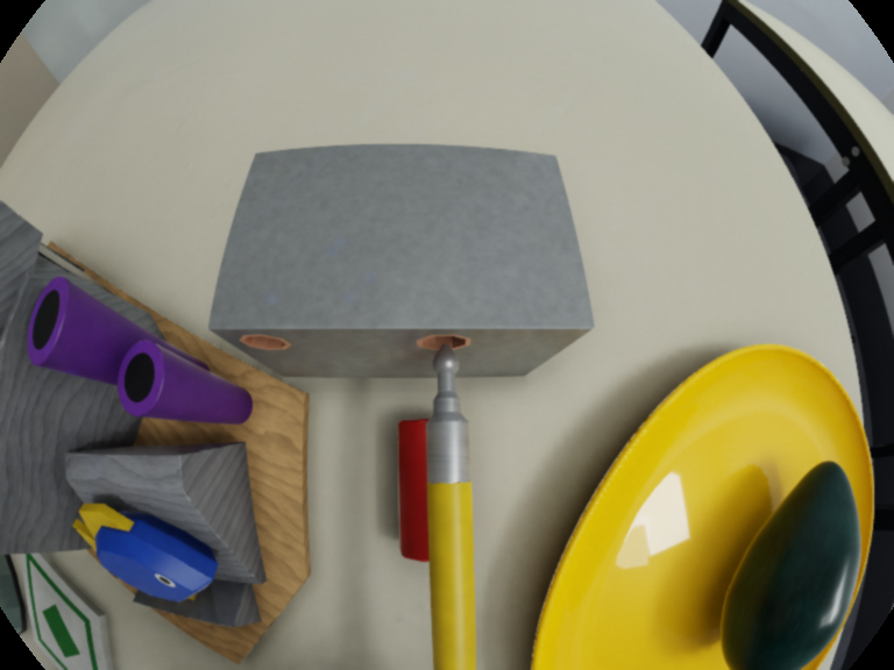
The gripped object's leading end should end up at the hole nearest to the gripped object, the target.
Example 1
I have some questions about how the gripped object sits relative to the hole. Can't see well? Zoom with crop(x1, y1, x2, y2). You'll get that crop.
crop(360, 310, 510, 460)
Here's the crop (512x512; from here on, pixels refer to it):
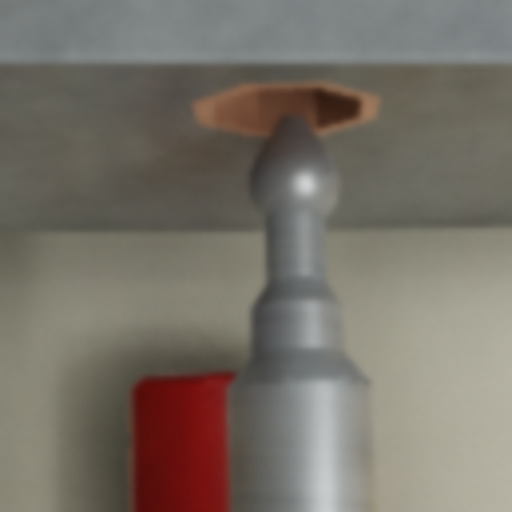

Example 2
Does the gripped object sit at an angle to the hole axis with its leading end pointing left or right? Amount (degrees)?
0°

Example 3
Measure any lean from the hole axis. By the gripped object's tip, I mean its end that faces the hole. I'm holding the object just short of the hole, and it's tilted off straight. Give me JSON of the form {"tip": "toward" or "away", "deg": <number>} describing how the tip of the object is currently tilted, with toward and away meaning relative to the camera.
{"tip": "away", "deg": 3}

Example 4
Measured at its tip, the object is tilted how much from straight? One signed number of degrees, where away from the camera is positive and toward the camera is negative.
+3°
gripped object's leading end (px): (292, 118)
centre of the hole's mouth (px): (286, 111)
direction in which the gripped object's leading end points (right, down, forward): [-0.03, -0.93, 0.36]
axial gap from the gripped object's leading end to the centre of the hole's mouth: 0.06 cm
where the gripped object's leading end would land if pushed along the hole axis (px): (291, 108)
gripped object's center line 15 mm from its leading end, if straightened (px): (299, 347)
